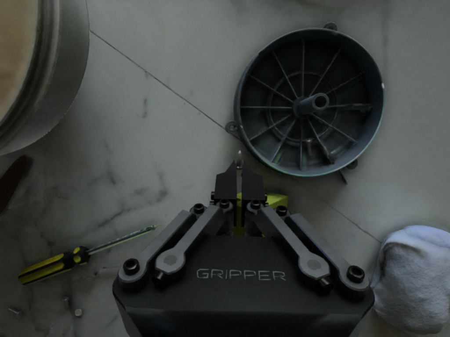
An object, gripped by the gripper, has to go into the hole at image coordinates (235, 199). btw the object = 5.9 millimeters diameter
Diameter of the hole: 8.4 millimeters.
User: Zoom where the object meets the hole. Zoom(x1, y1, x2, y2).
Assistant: zoom(200, 140, 300, 240)
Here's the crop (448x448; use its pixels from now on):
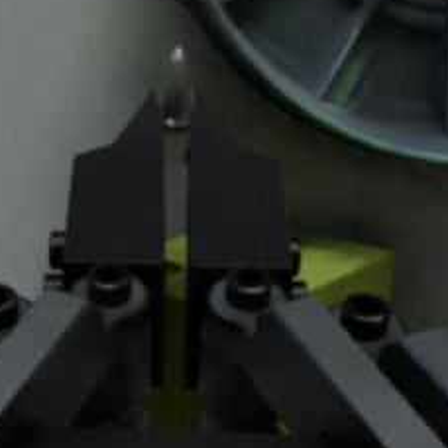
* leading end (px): [169, 134]
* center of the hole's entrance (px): [158, 266]
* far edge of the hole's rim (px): [159, 259]
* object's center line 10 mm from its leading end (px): [176, 76]
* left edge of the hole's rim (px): [132, 264]
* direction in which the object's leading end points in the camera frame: [-0.10, 0.99, 0.14]
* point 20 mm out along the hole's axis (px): [167, 148]
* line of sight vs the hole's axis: 74 deg
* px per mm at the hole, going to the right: 6.0
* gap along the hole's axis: 21.0 mm
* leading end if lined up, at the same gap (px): [167, 142]
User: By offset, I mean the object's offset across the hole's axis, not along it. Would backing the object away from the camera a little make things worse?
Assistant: Yes
